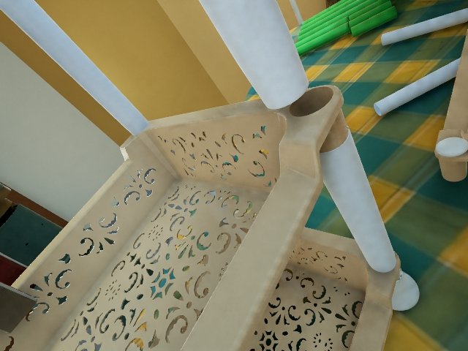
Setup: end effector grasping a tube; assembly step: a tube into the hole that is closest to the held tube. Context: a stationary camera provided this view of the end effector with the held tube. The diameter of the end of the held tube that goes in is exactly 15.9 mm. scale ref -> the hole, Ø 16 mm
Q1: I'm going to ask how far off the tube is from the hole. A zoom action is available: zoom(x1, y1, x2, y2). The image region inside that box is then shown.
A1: zoom(150, 0, 410, 260)
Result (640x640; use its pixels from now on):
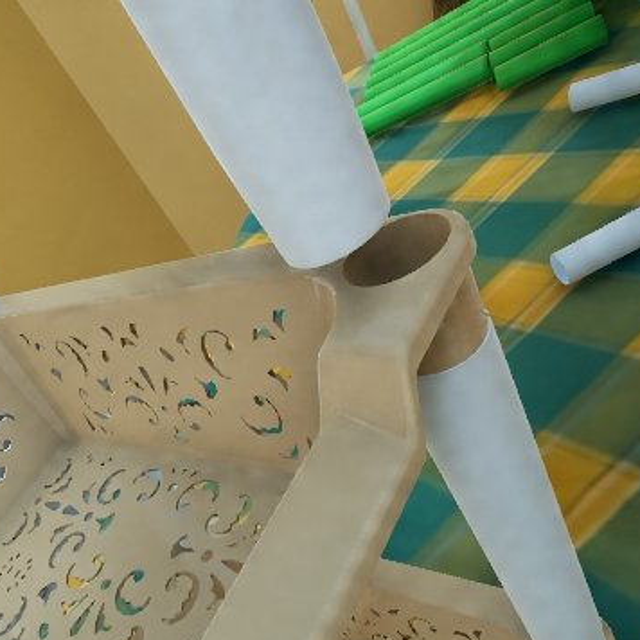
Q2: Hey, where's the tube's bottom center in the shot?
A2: (336, 232)
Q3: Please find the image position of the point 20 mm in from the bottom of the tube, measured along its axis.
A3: (263, 90)
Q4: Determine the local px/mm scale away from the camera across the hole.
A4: 3.3
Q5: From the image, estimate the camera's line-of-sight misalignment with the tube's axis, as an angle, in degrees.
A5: 65
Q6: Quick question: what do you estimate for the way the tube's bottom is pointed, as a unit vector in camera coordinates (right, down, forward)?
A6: [0.54, 0.64, 0.54]
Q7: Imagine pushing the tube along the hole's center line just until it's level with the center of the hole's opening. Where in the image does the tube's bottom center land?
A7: (367, 290)
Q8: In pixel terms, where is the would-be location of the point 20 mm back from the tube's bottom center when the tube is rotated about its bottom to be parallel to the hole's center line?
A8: (263, 91)
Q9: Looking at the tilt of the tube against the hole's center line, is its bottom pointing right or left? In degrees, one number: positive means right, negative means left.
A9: 0
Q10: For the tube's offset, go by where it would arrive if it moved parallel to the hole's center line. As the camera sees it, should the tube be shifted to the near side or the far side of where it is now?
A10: the far side
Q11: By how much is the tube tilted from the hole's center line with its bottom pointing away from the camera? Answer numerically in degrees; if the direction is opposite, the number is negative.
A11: -1
